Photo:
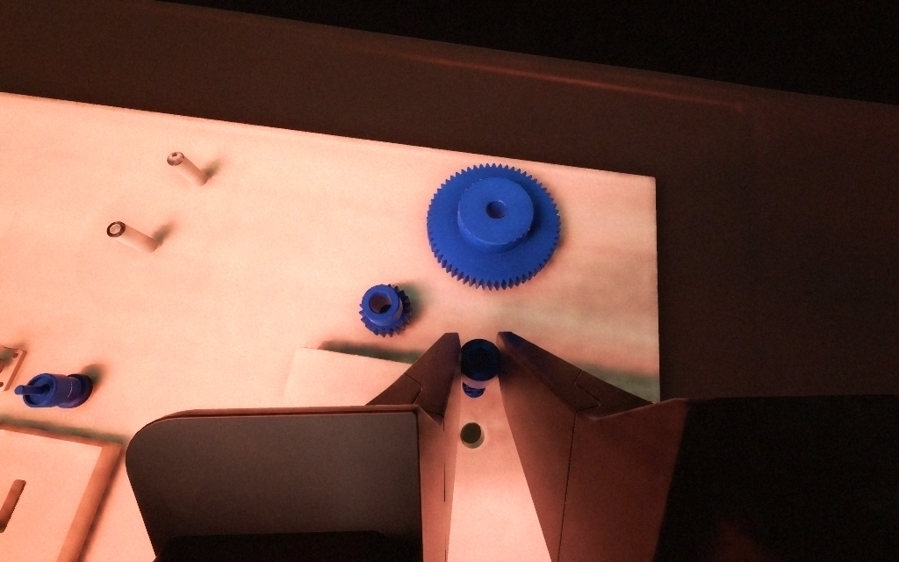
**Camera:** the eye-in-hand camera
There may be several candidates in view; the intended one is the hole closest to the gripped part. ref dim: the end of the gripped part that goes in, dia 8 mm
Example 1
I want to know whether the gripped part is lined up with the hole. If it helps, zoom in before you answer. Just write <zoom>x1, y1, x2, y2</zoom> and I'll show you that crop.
<zoom>340, 310, 510, 480</zoom>
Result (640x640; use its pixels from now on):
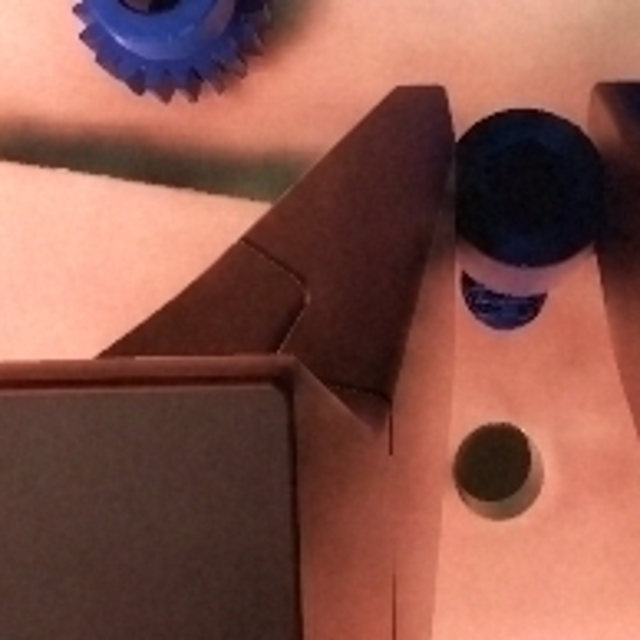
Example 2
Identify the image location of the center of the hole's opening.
(498, 470)
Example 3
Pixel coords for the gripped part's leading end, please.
(503, 285)
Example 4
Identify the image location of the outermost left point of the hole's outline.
(454, 470)
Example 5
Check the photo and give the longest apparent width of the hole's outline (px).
96 px
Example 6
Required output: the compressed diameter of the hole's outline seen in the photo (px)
88 px
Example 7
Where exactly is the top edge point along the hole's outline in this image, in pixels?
(497, 422)
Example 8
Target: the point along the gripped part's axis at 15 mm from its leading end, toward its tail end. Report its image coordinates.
(515, 236)
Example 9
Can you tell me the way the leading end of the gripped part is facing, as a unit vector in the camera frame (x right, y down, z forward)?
[-0.01, 0.52, 0.85]
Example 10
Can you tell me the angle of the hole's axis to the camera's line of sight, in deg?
6°
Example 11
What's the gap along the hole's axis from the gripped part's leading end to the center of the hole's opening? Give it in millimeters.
Hard to tell when looking along the axis: roughly 11 to 27 mm. A look from the side would help.
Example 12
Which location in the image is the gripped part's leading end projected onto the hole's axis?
(510, 490)
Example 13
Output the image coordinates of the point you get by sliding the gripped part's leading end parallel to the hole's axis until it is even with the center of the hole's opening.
(492, 290)
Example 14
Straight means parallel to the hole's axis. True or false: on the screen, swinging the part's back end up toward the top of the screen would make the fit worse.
True
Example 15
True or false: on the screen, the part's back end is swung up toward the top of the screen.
True
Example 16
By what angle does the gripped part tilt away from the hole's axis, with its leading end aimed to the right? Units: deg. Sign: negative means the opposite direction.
0
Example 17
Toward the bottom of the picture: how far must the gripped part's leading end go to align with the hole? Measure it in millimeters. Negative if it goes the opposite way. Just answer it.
17.3
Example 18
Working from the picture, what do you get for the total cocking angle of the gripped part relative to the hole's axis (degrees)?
14°
